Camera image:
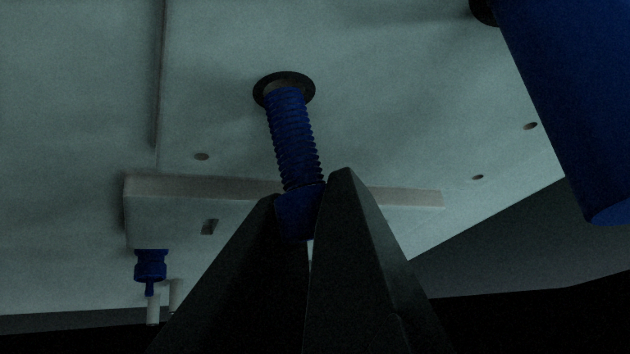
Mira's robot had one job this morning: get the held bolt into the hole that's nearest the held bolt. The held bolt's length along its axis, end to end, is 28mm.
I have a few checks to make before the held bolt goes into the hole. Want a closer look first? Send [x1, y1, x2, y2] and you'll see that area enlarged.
[140, 0, 390, 250]
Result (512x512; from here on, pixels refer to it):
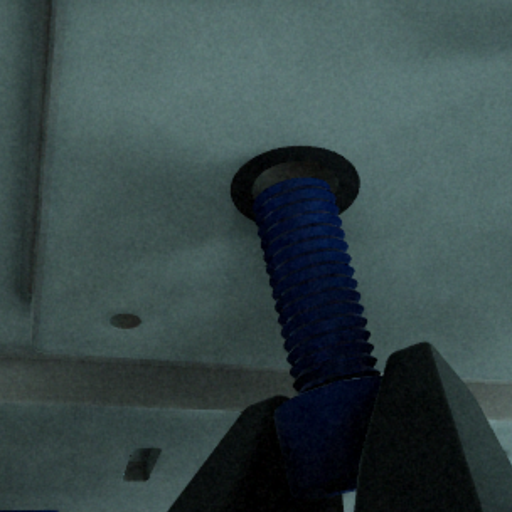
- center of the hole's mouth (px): (295, 190)
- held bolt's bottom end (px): (292, 198)
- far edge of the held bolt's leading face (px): (294, 216)
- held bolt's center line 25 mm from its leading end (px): (352, 446)
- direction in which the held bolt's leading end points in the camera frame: [-0.24, -0.94, 0.25]
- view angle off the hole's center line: 52 deg
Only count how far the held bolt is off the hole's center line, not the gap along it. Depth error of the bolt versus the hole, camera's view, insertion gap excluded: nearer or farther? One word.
nearer
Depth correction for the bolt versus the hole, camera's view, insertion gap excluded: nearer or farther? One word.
farther
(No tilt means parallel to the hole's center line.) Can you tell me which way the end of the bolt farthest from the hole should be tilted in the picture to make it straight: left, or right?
Left
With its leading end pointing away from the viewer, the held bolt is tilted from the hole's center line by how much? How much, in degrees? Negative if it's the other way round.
-12
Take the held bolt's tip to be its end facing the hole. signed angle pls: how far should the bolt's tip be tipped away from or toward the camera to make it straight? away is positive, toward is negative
+12°
